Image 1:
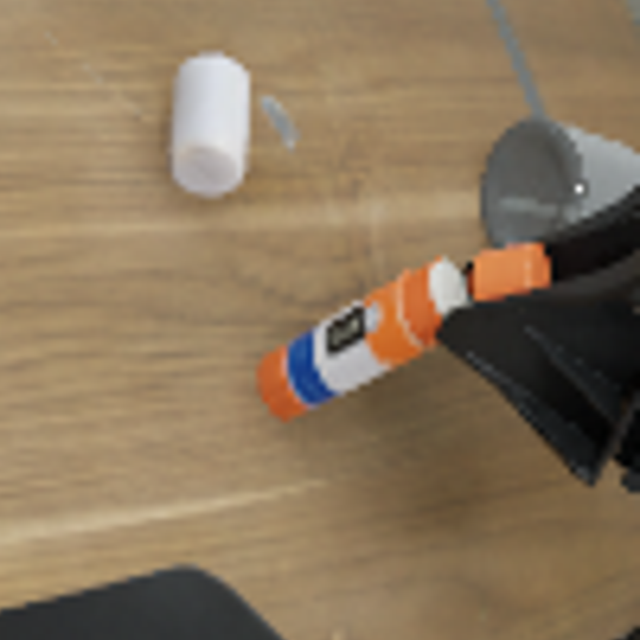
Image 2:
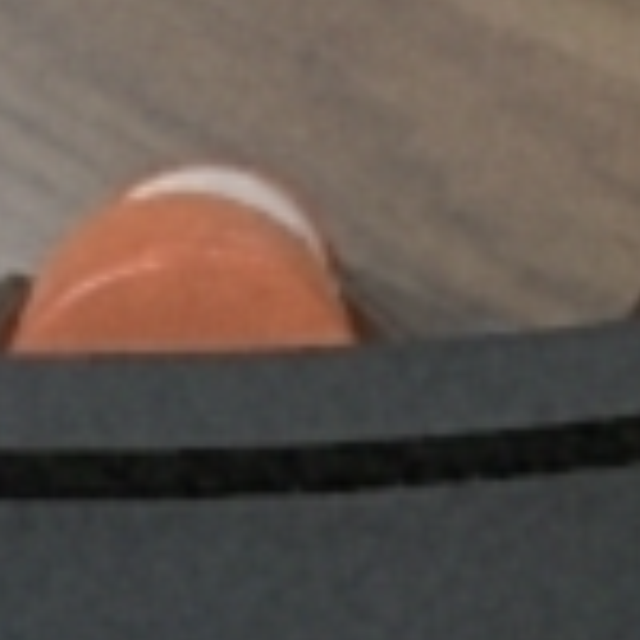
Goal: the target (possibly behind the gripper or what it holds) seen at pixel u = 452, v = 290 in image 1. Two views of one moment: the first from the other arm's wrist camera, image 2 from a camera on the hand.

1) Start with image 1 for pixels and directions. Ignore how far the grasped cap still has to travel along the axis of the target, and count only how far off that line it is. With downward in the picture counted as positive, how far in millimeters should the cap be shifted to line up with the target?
-6.8 mm

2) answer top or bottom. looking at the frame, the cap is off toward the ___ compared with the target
bottom

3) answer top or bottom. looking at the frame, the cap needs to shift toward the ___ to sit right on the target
top

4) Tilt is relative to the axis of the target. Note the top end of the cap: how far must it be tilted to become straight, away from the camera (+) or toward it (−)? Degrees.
-9°

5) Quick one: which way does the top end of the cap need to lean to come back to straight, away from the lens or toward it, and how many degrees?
Toward the lens, 9°

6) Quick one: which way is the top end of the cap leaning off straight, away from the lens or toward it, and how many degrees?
Away from the lens, 9°

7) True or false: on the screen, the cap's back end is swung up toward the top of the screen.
False
